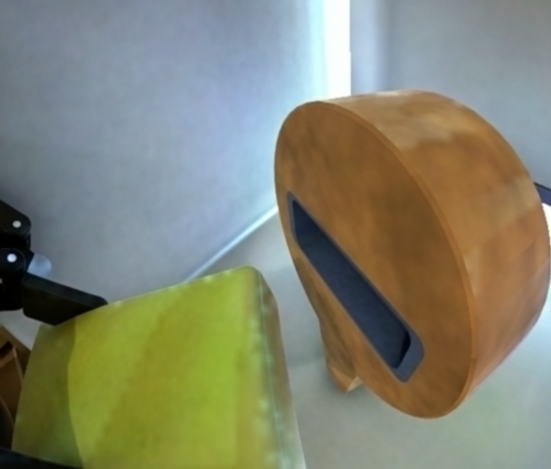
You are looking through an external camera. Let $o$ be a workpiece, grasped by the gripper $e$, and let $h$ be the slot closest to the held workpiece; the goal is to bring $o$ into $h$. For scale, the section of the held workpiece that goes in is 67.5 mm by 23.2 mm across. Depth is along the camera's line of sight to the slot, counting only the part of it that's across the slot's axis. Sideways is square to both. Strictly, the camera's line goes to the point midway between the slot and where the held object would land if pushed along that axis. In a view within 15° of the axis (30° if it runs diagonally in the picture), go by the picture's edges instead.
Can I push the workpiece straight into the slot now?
Not yet. Swing the workpiece's rear end 10 degrees toward the bottom of the picture and 17 degrees to the near side, pivoting on its leading end. Shift the workpiece 19.2 mm toward the top of the picture and 10.6 mm to the far side. Then guide it straight in.
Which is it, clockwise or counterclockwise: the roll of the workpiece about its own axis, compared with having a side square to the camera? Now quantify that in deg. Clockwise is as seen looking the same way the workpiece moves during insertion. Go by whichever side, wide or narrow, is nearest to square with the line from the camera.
counterclockwise, 21 degrees
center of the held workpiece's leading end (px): (281, 375)
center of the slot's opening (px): (338, 276)
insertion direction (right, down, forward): [0.88, -0.34, 0.32]
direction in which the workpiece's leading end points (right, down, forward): [0.96, -0.29, 0.00]
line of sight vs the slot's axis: 70 degrees
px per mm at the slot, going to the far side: 1.1
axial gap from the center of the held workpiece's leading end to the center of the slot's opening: 30.4 mm
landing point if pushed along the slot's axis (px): (378, 325)
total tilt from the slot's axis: 20 degrees
